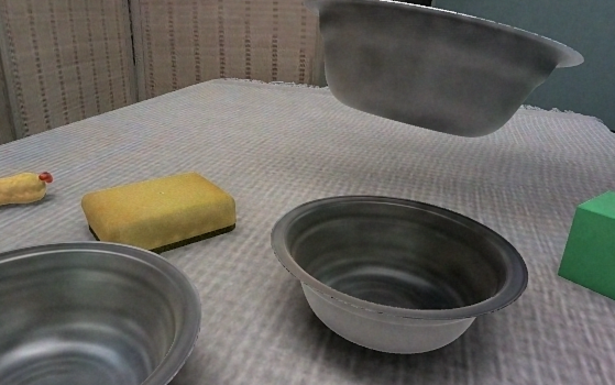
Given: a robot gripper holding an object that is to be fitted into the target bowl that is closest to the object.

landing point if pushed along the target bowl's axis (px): (389, 233)
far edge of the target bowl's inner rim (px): (397, 202)

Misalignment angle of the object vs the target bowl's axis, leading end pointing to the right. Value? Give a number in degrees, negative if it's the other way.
-8.9
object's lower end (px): (405, 121)

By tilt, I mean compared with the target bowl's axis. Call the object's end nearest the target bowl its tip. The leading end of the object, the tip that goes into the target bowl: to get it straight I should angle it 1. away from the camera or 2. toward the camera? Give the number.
1

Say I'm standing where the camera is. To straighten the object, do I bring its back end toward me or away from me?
Toward
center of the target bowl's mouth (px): (392, 242)
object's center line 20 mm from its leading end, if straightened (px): (411, 82)

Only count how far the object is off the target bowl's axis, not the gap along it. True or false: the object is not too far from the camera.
False
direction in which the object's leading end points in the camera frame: [-0.23, 0.95, 0.22]
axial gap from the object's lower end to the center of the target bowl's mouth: 65 mm
